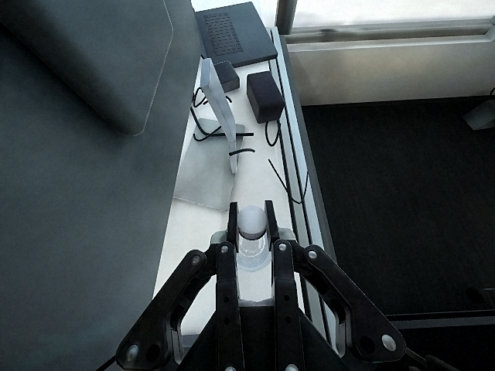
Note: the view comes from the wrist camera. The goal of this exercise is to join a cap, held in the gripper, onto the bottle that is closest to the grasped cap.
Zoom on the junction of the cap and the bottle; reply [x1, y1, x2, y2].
[200, 180, 300, 280]
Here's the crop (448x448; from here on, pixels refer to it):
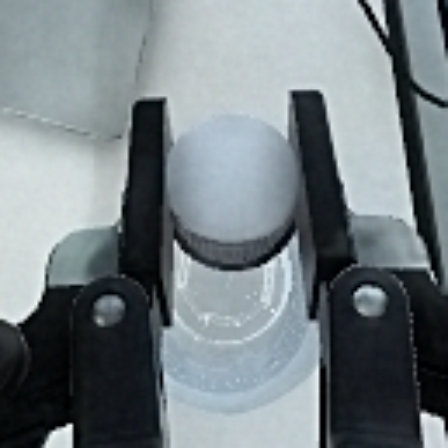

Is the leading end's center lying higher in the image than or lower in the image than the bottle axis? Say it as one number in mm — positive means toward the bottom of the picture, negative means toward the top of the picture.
-13

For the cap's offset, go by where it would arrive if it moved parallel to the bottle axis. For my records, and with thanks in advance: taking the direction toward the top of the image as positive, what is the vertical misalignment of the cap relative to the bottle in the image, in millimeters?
+13 mm

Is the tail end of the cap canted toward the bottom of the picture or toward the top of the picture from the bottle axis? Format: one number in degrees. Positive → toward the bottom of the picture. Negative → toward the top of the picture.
-8.8

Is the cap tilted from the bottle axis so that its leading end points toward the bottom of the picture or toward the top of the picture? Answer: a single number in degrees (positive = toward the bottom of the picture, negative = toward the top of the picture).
8.8
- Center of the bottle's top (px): (226, 272)
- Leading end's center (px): (232, 202)
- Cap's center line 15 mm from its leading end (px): (231, 177)
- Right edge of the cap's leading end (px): (300, 202)
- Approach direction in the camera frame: [0.00, 0.38, 0.93]

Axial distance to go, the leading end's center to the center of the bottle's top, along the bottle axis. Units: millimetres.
Unclear from nearly end-on: probably 5 to 23 mm. A look from the side would settle it.
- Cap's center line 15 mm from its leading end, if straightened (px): (233, 189)
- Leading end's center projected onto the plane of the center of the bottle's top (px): (230, 211)
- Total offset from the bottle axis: 13 mm
